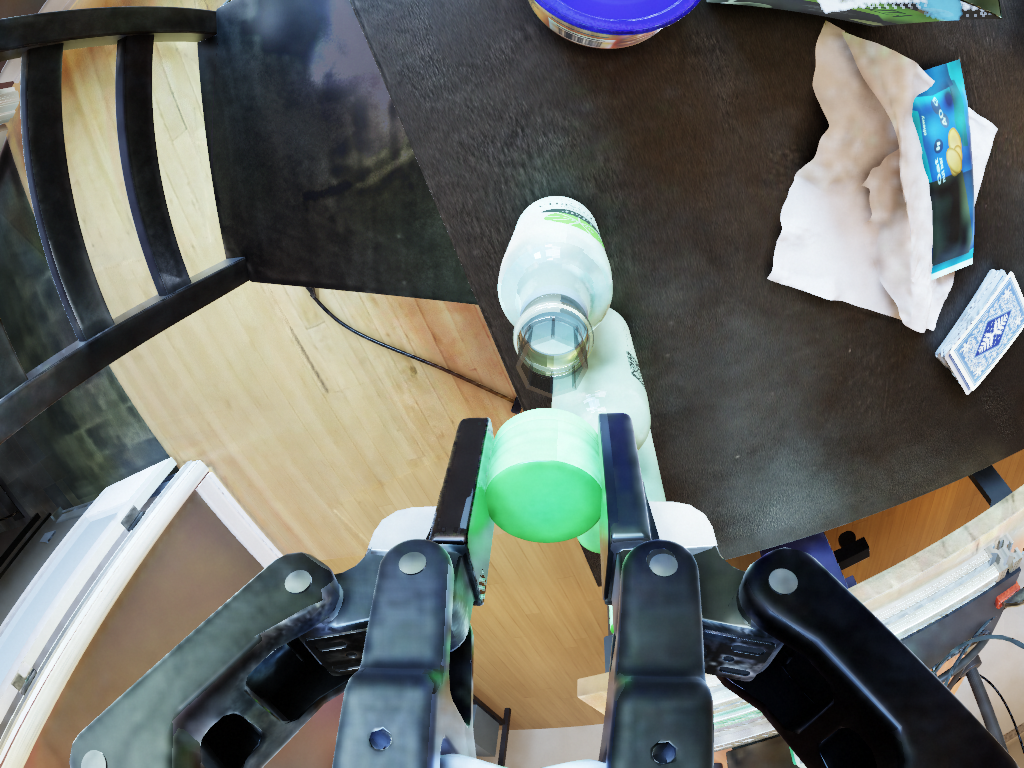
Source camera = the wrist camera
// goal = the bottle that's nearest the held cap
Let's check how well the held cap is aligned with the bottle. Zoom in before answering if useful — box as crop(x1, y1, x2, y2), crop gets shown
crop(400, 300, 640, 540)
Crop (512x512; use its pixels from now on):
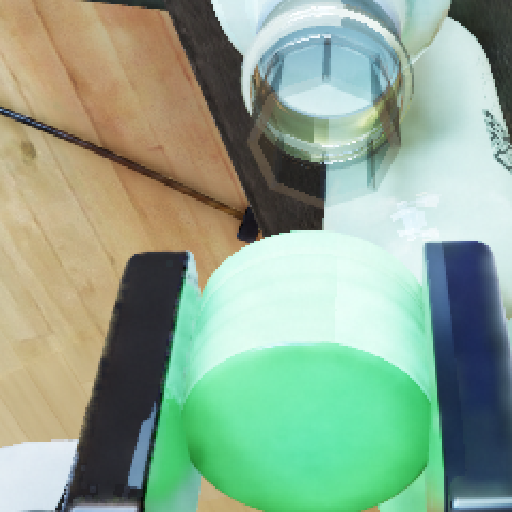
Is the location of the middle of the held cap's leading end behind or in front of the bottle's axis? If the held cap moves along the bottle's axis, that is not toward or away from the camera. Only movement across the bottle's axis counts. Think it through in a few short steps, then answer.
Leading end at (314, 323), bottle at (324, 144)
Gap along the axis ≈ 31.9 mm
Pushed straight on, it lands at (321, 174)
Its miss has a component of 30.6 px away from the viewer
Scale that way ≈ 6.41 px/mm
Offset = 30.6 / 6.41 = 4.8 mm
=> behind
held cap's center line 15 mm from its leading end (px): (309, 420)
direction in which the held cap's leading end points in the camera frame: [0.09, -0.53, 0.84]
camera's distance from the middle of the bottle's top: 13.7 cm
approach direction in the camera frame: [0.09, -0.52, 0.85]
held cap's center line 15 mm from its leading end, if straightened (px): (308, 419)
